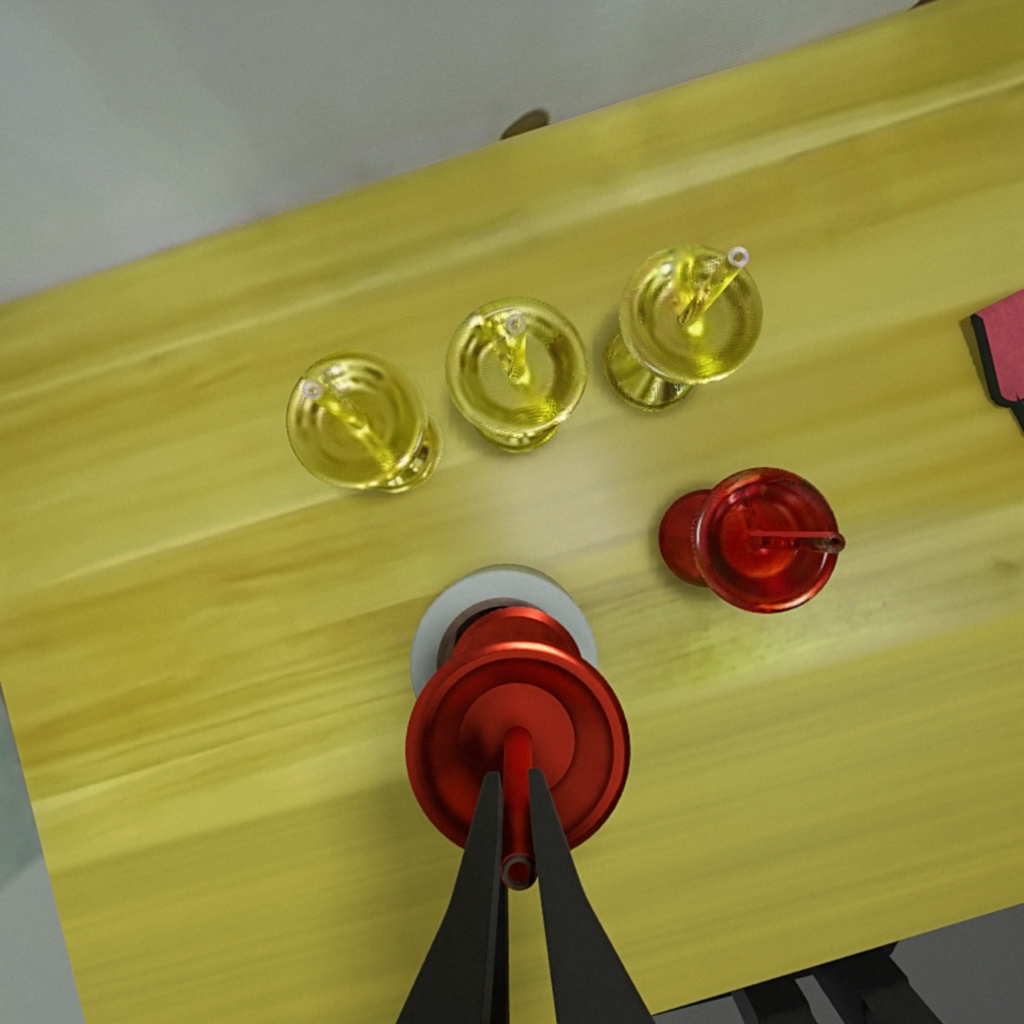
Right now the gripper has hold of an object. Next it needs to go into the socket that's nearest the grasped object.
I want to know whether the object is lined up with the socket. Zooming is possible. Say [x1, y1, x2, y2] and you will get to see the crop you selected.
[290, 490, 730, 930]
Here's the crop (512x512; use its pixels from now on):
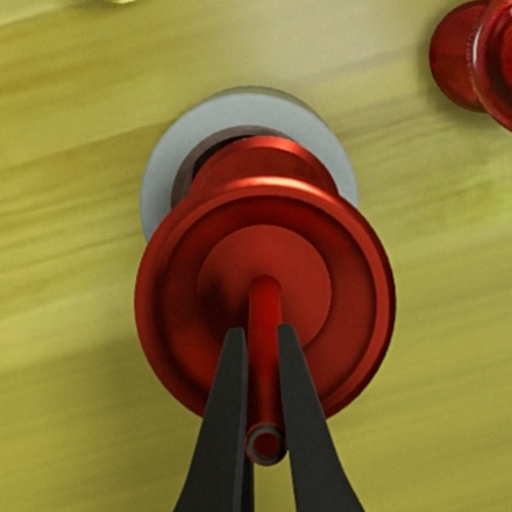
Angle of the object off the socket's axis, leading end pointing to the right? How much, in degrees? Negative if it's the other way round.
-1
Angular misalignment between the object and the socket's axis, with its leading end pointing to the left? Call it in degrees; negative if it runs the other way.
1
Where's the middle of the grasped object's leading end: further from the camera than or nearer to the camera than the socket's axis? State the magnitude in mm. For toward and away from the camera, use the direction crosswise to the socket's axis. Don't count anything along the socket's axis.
Nearer, 7 mm
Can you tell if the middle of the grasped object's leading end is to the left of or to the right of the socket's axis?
Right
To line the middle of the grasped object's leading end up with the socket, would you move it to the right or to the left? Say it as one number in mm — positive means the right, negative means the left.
-7
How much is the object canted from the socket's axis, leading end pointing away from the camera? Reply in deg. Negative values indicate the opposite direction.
-1
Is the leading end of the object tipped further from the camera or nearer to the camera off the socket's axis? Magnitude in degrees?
Nearer, 1°
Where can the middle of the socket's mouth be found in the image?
[248, 203]
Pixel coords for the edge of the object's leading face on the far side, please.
[258, 290]
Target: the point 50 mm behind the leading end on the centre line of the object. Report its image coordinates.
[264, 264]
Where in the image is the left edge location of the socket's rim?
[180, 198]
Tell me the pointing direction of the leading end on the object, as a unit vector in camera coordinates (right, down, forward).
[0.01, 0.01, 1.00]
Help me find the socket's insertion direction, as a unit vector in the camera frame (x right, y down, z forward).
[0.02, 0.03, 1.00]
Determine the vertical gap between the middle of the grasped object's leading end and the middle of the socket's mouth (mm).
34 mm
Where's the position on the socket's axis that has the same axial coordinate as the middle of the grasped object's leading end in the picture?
[245, 228]
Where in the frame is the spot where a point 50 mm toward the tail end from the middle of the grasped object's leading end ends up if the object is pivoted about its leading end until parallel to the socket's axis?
[263, 261]
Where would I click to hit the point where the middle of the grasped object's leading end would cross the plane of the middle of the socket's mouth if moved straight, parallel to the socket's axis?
[264, 191]
